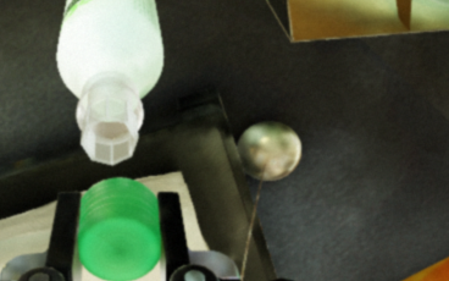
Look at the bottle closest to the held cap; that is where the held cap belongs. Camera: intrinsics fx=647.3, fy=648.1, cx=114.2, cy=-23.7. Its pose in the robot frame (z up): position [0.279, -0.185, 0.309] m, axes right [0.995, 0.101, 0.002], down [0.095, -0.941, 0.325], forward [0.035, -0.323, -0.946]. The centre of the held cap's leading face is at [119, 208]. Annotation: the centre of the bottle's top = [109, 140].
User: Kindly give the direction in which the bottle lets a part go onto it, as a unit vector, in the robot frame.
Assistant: [0.00, 0.00, -1.00]
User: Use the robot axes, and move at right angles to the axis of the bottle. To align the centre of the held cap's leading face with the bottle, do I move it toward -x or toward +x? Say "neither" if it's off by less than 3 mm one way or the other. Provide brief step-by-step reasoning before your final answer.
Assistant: Move to the right ≈ -3.2 mm, along [0.99, 0.10, 0.00]
Move away from the viewer ≈ -5.5 mm, along [0.10, -0.99, 0.00]
x: -3.2 × 0.99 + -5.5 × 0.1 = -3.7 mm
So: -x
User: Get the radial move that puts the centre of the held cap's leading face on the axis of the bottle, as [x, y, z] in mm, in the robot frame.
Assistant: [-3.7, 5.2, 0.0]
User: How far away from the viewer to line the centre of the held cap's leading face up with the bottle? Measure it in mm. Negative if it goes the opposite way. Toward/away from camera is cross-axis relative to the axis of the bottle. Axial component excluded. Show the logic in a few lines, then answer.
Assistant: Leading end at [119, 208], bottle at [109, 140]
Gap along the axis ≈ 28.9 mm
Pushed straight on, it lands at [118, 154]
Its miss has a component of 13.5 px away from the viewer
Scale that way ≈ 2.44 px/mm
Offset = 13.5 / 2.44 = 5.5 mm
So: -5.5
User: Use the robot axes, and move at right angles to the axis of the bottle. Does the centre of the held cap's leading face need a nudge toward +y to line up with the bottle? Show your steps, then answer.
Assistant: Move to the right ≈ -3.2 mm, along [0.99, 0.10, 0.00]
Move away from the viewer ≈ -5.5 mm, along [0.10, -0.99, 0.00]
y: -3.2 × 0.1 + -5.5 × -0.99 = 5.1 mm
So: yes
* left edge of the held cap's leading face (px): [79, 208]
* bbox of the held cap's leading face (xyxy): [79, 174, 159, 241]
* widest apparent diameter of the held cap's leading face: 80 px
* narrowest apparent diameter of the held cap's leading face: 66 px
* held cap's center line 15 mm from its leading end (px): [119, 243]
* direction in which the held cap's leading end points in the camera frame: [0.01, -0.33, 0.95]
